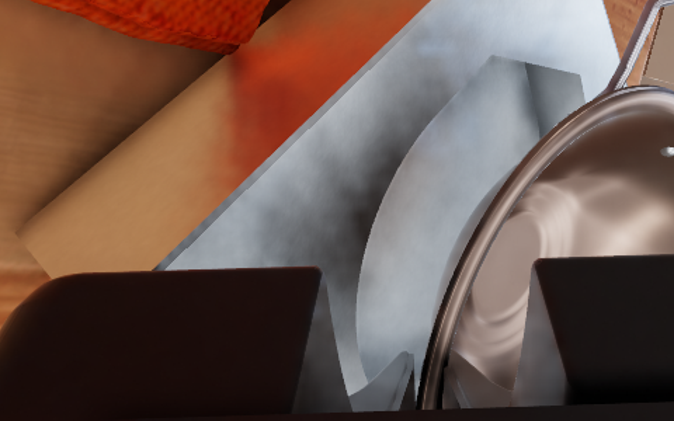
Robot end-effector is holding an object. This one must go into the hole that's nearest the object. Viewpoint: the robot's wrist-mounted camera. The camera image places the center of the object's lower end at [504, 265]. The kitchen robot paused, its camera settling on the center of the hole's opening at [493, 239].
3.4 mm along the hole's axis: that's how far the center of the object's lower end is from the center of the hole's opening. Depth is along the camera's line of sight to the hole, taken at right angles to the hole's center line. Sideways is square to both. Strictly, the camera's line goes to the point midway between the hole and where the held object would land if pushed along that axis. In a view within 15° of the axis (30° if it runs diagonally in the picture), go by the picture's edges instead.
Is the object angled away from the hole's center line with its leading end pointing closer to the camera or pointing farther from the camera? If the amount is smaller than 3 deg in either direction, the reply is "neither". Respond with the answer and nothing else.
farther

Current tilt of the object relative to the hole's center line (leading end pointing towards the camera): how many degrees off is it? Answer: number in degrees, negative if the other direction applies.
-4

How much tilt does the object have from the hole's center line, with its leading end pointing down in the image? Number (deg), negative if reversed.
-1

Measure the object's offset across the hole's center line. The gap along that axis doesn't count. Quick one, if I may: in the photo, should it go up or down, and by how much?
Up, 4.2 mm

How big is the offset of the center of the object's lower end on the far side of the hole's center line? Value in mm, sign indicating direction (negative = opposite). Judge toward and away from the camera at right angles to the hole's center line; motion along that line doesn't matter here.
3.6

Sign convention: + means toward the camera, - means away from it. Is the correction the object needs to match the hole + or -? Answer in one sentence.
The correction is +.
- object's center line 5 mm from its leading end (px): [520, 274]
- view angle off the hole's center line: 56 deg
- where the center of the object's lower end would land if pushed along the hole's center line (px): [494, 260]
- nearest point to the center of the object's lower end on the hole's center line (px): [504, 245]
